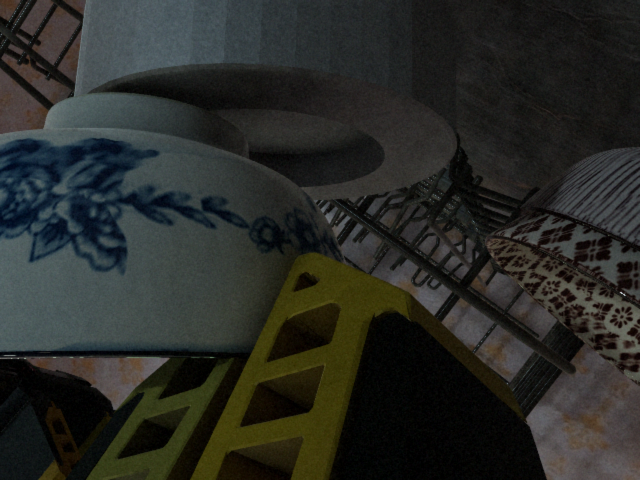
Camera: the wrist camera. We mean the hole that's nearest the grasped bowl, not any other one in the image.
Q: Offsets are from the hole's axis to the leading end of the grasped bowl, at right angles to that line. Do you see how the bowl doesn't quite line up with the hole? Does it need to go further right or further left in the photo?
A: It needs to go further right.

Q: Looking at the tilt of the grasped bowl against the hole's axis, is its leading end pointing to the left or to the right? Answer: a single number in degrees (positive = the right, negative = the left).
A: 0

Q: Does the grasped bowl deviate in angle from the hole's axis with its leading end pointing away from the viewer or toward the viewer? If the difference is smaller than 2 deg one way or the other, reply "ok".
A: ok

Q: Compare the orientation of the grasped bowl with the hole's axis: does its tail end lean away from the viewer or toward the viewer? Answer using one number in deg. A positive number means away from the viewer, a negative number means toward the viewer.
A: -1

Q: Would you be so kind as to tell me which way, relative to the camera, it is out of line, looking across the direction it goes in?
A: Toward the camera

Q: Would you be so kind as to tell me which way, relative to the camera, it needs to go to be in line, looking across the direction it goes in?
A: Away from the camera

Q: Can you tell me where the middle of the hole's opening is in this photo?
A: (270, 156)

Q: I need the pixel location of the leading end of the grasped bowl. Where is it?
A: (153, 135)

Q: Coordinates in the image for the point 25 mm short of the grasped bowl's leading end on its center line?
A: (143, 229)

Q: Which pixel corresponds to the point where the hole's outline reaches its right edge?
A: (378, 167)

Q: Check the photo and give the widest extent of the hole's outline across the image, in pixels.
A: 234

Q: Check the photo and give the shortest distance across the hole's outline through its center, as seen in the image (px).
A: 77

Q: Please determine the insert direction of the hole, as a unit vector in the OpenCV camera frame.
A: [0.03, -0.98, 0.17]

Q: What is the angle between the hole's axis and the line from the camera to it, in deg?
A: 71

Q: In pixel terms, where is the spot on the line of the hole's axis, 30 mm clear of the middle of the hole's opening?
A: (265, 253)

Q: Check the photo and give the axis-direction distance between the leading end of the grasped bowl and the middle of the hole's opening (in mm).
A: 3.1

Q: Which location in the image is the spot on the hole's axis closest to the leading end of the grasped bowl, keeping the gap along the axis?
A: (269, 166)

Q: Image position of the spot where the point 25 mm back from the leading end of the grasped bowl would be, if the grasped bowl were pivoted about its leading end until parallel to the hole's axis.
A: (144, 229)

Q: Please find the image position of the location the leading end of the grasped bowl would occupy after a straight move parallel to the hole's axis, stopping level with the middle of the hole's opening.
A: (154, 123)
